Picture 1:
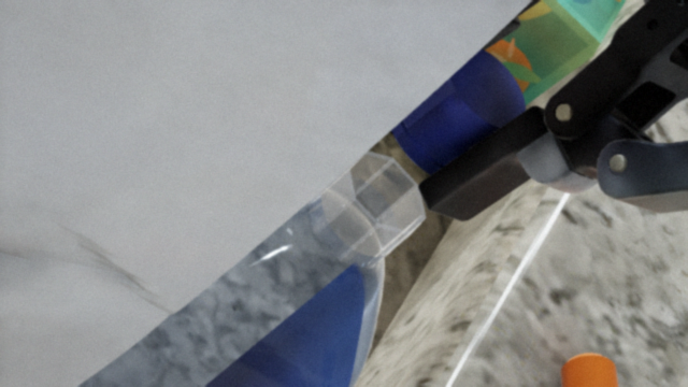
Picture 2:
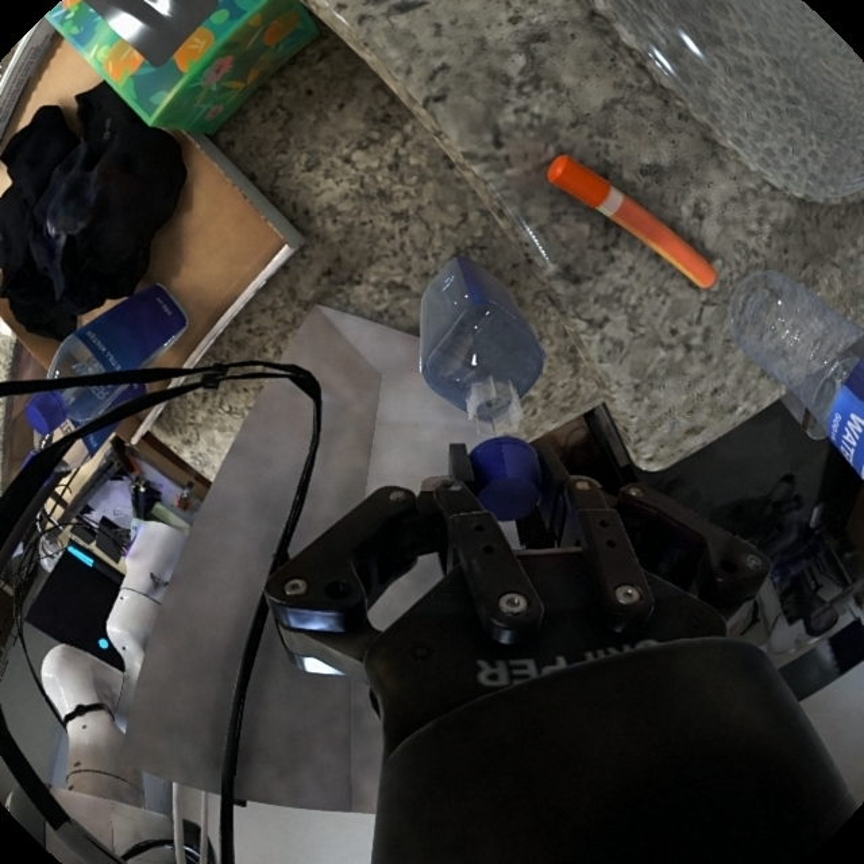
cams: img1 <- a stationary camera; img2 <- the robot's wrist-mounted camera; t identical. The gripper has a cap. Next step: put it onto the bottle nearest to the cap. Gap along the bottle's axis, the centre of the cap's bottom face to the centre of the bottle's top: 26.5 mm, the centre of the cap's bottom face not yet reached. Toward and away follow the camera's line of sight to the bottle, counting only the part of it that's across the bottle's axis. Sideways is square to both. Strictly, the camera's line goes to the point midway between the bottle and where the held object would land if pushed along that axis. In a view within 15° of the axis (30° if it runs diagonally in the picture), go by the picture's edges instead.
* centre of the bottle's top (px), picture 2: (496, 417)
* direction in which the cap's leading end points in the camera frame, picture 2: [0.01, -0.60, 0.80]
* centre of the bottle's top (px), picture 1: (386, 192)

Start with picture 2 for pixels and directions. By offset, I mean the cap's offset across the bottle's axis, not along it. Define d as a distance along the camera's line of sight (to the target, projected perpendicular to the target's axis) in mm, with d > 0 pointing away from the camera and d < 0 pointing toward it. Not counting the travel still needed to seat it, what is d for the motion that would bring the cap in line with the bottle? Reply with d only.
-4.6

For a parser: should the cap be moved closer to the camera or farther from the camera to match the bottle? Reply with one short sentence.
It should be moved closer to the camera.
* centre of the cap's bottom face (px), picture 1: (432, 133)
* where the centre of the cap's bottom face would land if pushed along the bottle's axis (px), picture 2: (493, 426)
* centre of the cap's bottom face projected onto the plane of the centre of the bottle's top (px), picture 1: (370, 188)
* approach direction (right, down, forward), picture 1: [-0.58, 0.52, 0.63]

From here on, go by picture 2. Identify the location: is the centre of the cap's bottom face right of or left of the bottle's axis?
left

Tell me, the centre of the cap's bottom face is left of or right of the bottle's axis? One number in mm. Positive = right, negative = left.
-2.4
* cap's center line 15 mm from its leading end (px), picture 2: (506, 489)
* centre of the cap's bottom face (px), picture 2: (501, 464)

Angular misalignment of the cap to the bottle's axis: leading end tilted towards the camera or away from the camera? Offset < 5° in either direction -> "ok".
ok

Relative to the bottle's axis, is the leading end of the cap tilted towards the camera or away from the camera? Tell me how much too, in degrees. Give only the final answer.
3° away

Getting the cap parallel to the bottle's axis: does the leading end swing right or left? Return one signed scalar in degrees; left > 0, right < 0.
0
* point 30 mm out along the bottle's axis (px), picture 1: (456, 130)
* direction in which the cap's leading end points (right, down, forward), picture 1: [-0.61, 0.53, 0.59]
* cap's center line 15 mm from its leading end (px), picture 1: (470, 100)
